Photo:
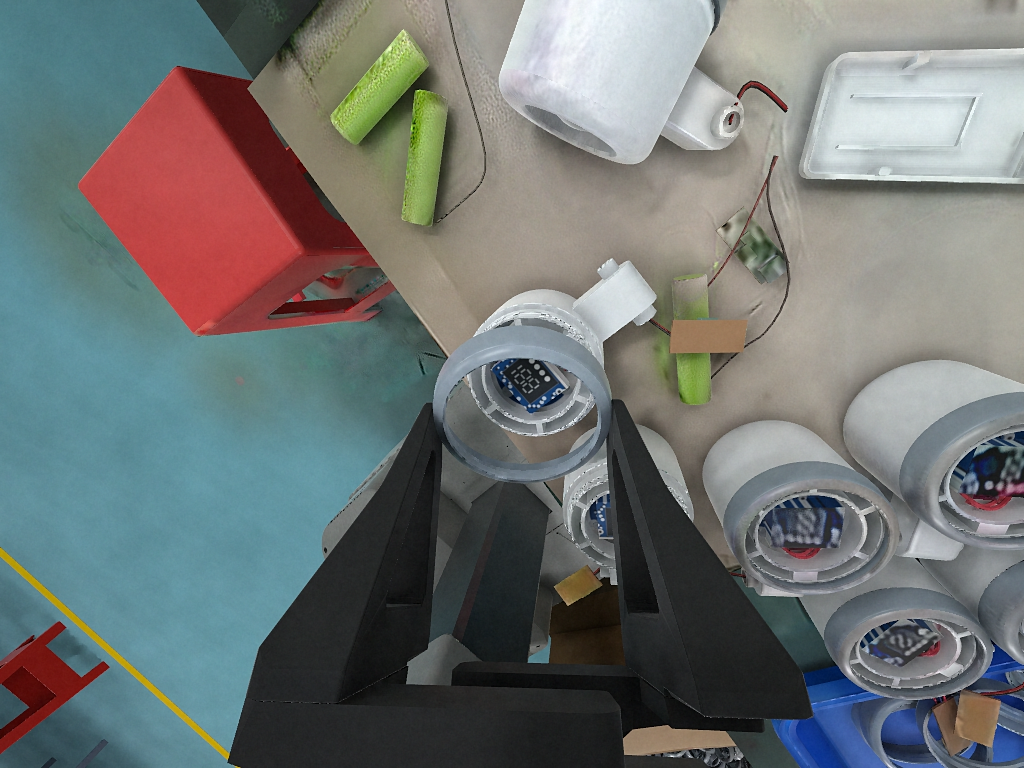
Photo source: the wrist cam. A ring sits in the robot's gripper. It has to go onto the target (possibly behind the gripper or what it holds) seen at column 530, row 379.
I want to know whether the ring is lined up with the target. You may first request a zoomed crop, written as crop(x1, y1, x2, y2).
crop(400, 300, 660, 560)
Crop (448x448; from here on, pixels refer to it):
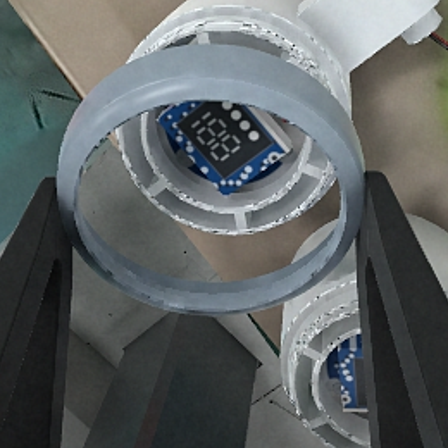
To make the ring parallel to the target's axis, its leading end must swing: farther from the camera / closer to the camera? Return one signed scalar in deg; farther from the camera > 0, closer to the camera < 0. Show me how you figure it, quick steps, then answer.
Leading end at [210, 179]
10 mm back along its center line: [208, 211]
If it were straight, that would be at [202, 200]
The difference has a component of 8.1 px farther from the camera
At about 4.75 px/mm, that's 8.1 / 4.75 = 1.7 mm
Its rear end leans asin(1.7 / 10) = 10° that way, so its leading end points closer to the camera
Answer: 10
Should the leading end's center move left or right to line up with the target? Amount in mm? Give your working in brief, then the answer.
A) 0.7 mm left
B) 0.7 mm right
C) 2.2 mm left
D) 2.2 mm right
Leading end at [210, 179], target at [224, 136]
Gap along the axis ≈ 23.1 mm
Pushed straight on, it lands at [226, 139]
Its miss has a component of 3.0 px right
Scale that way ≈ 4.33 px/mm
Offset = 3.0 / 4.33 = 0.7 mm
Answer: A
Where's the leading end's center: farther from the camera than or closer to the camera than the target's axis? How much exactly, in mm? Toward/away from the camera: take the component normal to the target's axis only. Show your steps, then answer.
Leading end at [210, 179], target at [224, 136]
Gap along the axis ≈ 23.1 mm
Pushed straight on, it lands at [226, 139]
Its miss has a component of 1.8 px farther from the camera
Scale that way ≈ 4.03 px/mm
Offset = 1.8 / 4.03 = 0.4 mm
Answer: farther, 0.4 mm
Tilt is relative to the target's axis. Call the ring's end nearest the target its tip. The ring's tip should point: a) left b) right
b
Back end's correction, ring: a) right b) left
b
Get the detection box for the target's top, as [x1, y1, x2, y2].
[116, 26, 337, 235]
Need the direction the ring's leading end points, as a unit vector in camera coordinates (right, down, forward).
[0.05, -0.56, 0.83]
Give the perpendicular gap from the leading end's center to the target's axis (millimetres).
0.8 mm
